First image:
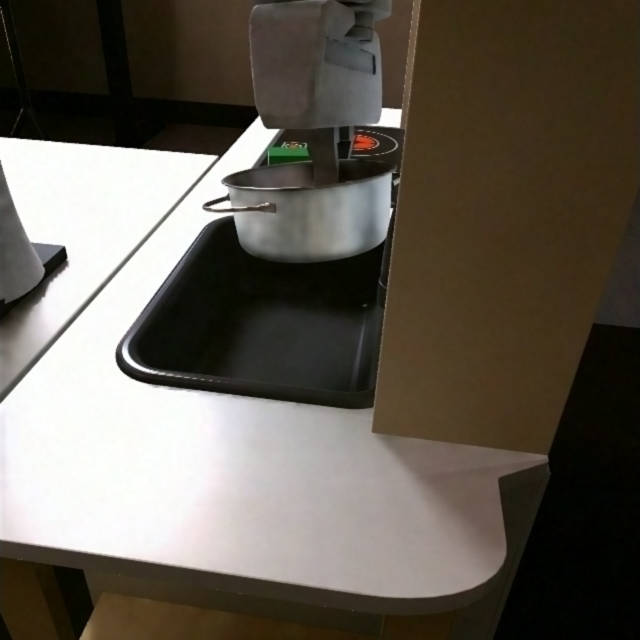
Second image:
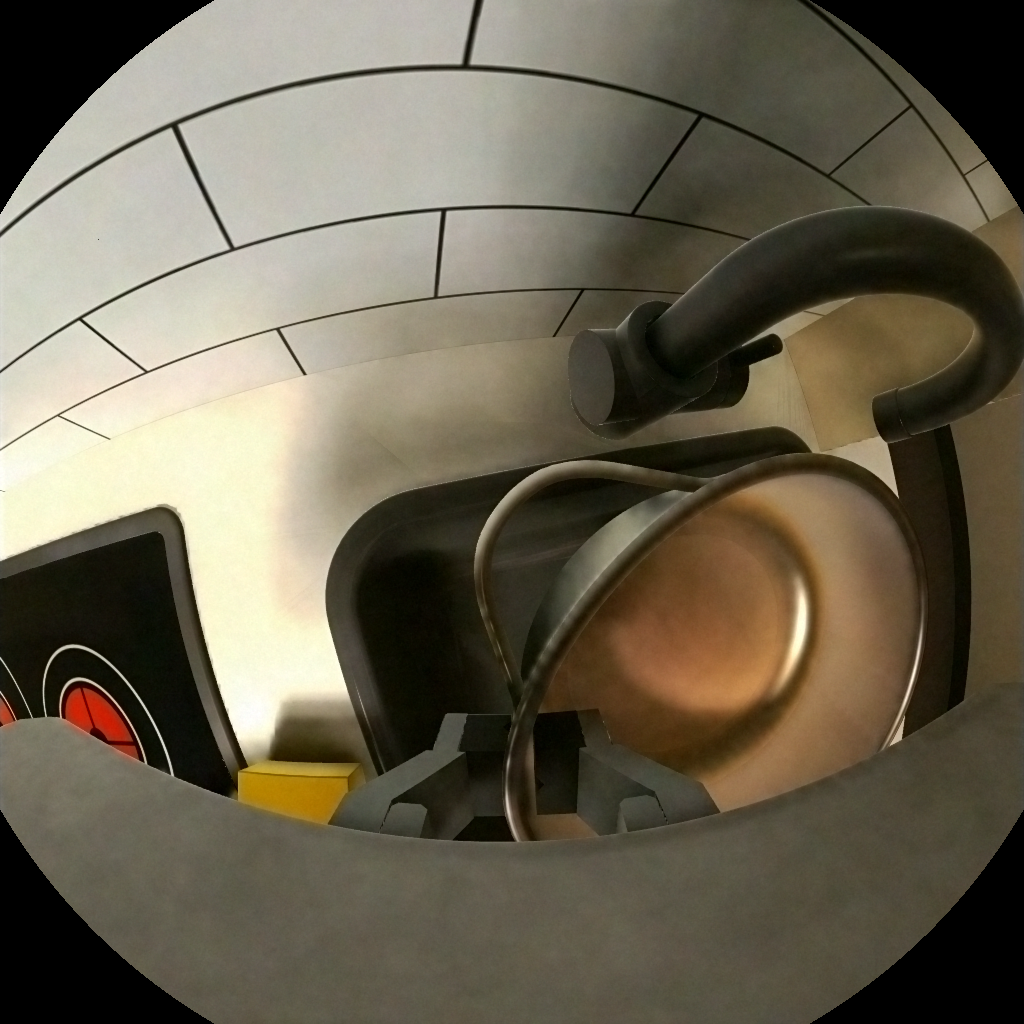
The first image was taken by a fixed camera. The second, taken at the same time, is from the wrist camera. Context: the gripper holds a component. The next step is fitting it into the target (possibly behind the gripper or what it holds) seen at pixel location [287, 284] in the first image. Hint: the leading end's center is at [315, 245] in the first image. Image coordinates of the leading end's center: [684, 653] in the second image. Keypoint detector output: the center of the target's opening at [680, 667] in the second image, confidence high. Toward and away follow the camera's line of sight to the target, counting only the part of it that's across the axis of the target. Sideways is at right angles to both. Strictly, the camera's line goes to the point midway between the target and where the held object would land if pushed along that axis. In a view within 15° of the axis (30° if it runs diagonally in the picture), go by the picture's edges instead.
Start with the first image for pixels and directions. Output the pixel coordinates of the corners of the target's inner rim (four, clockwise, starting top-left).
[222, 214], [402, 231], [390, 397], [116, 364]
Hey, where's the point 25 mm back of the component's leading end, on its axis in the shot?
[312, 211]
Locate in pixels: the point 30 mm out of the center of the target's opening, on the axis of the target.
[287, 247]
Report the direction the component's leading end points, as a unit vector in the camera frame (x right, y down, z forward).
[0.08, 0.92, 0.37]
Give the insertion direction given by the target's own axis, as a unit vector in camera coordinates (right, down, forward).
[-0.04, 0.84, 0.54]
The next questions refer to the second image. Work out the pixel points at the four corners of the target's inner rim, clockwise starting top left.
[333, 534], [808, 437], [839, 710], [458, 899]
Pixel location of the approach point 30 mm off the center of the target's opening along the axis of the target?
[728, 686]
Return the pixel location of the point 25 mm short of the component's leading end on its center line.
[722, 687]
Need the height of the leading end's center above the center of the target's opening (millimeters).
26.4 mm
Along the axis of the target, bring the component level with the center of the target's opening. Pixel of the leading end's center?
[644, 639]
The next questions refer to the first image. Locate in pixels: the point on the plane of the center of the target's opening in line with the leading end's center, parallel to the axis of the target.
[313, 277]
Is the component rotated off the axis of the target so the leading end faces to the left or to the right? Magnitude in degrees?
right, 6 degrees
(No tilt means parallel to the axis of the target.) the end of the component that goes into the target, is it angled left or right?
right
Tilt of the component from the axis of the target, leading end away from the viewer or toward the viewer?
toward
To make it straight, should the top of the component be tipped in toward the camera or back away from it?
It should be tipped 11 degrees in toward the camera.
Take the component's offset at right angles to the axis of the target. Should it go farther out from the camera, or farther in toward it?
Farther in toward the camera, 11.3 mm.
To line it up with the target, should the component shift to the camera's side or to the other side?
the camera's side
